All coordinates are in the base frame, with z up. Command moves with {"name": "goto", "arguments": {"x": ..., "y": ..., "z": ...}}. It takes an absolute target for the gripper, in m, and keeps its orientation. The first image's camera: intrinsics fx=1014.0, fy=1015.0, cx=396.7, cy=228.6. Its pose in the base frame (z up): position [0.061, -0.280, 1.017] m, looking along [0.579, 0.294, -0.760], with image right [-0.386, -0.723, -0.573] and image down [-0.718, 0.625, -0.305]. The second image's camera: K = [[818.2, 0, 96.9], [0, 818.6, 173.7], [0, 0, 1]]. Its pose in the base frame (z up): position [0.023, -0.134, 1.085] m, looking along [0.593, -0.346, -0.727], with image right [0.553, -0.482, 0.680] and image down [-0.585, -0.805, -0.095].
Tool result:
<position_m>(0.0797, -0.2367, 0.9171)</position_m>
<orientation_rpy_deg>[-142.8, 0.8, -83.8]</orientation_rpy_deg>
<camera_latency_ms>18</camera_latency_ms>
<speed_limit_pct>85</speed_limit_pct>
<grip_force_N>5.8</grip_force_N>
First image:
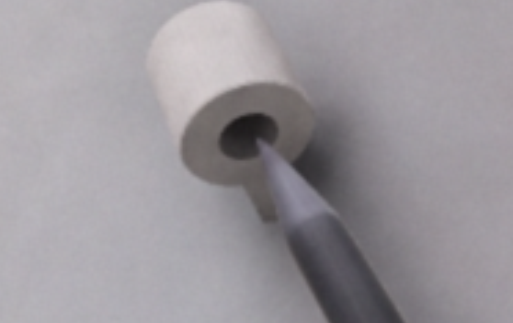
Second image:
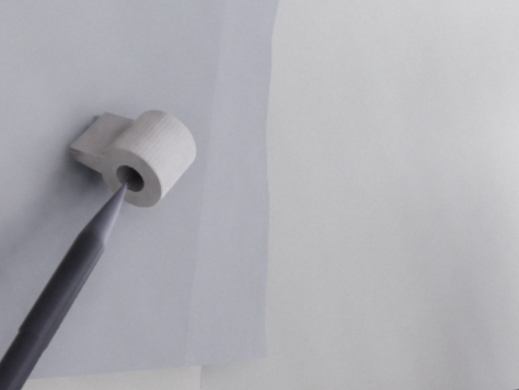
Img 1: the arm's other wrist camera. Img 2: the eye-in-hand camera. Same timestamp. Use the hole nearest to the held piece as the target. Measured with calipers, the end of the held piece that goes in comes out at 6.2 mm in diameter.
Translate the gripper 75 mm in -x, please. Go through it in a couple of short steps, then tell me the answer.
Now at (0.0797, -0.2367, 0.9171)
Move by (-0.0750, 0.0000, 0.0000)
x: 0.0797 - 0.0750 = 0.0047
y: -0.2367 + 0.0000 = -0.2367
z: 0.9171 + 0.0000 = 0.9171
Final answer: {"name": "goto", "arguments": {"x": 0.0047, "y": -0.2367, "z": 0.9171}}

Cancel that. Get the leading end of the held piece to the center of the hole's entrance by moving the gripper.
{"name": "goto", "arguments": {"x": 0.0806, "y": -0.2359, "z": 0.9184}}
